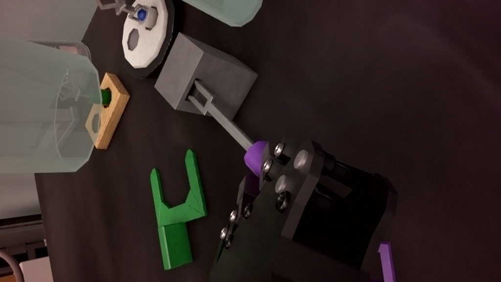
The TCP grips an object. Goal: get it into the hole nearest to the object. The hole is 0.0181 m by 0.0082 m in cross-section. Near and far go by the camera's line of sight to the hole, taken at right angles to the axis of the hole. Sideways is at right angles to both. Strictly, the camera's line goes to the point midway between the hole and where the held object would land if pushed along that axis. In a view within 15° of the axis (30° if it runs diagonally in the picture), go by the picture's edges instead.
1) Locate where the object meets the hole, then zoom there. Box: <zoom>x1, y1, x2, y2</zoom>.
<zoom>150, 40, 250, 140</zoom>
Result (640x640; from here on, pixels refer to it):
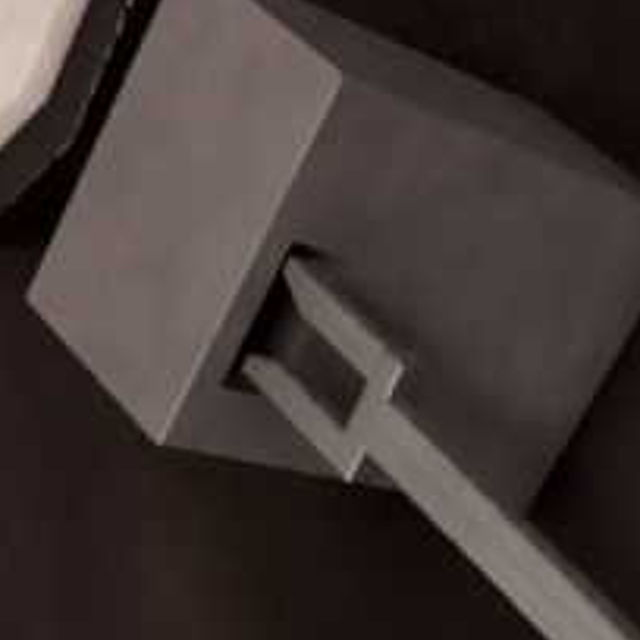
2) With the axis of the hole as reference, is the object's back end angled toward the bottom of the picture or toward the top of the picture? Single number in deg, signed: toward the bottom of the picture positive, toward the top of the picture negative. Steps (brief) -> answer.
Leading end at (279, 315)
50 mm back along its center line: (550, 587)
If it were straight, that would be at (553, 580)
The difference has a component of 7.6 px toward the bottom of the picture
At about 10.73 px/mm, that's 7.6 / 10.73 = 0.7 mm
Its back end leans asin(0.7 / 50) = 1° that way, so its leading end points toward the top of the picture
Answer: +1
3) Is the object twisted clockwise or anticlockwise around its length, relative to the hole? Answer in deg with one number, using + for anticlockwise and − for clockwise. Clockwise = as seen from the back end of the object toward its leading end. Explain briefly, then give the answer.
Across its leading end, its midline runs from (255, 371) to (304, 257)
Matched to the hole, that would run from (250, 370) to (308, 259)
So it's rolled about 5° anticlockwise
Answer: +5
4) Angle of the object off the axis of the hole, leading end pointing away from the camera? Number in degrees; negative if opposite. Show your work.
If it were straight, the object would be seen about 43° from end-on
It's seen about 44° from end-on
Its back end leans 44 - 43 = 1° further from the camera, so its leading end points nearer to the camera
Answer: -1
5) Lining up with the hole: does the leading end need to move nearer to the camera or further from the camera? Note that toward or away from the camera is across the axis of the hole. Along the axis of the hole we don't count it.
Further
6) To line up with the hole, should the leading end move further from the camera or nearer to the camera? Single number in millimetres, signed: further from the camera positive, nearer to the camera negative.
+1.9
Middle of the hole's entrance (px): (284, 322)
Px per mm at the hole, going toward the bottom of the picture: 9.2
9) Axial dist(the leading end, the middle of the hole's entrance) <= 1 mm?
Yes
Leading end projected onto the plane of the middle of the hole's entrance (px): (276, 312)
